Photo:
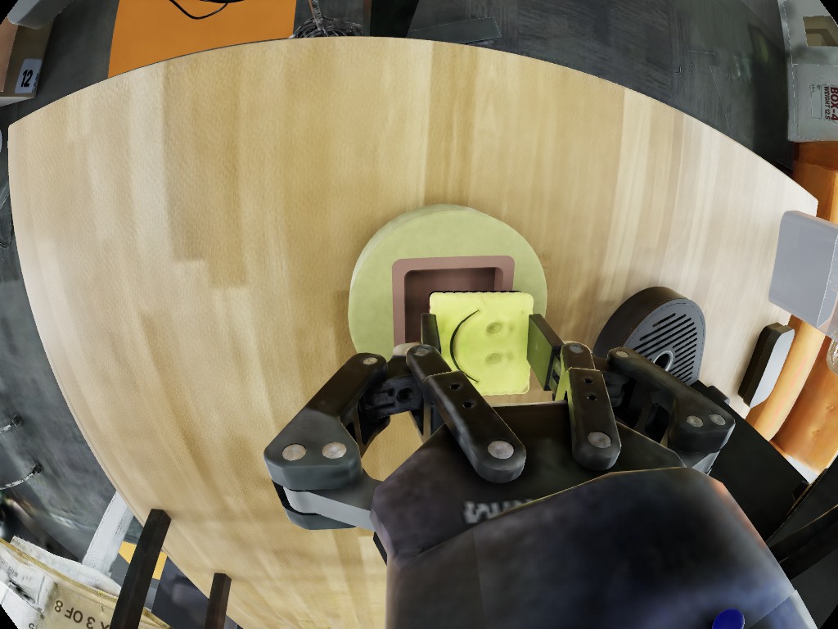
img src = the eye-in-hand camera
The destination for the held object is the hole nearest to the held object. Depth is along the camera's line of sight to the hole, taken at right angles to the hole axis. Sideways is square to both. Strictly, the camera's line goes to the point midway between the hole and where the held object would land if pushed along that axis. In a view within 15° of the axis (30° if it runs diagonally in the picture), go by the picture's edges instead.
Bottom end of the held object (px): (475, 338)
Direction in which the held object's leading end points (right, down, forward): [0.00, -0.12, 0.99]
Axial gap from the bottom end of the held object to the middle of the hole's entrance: 12 mm
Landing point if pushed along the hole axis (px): (469, 328)
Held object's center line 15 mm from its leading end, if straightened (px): (484, 352)
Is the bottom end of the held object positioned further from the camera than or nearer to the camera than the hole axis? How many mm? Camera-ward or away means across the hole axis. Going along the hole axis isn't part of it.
12 mm further
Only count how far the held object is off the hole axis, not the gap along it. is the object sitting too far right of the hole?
yes
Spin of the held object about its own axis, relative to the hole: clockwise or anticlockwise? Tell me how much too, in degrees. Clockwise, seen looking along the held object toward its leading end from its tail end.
1 degree clockwise
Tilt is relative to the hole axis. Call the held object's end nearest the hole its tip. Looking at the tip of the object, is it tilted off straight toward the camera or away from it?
Away
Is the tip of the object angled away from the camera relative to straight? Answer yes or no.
yes
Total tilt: 19 degrees
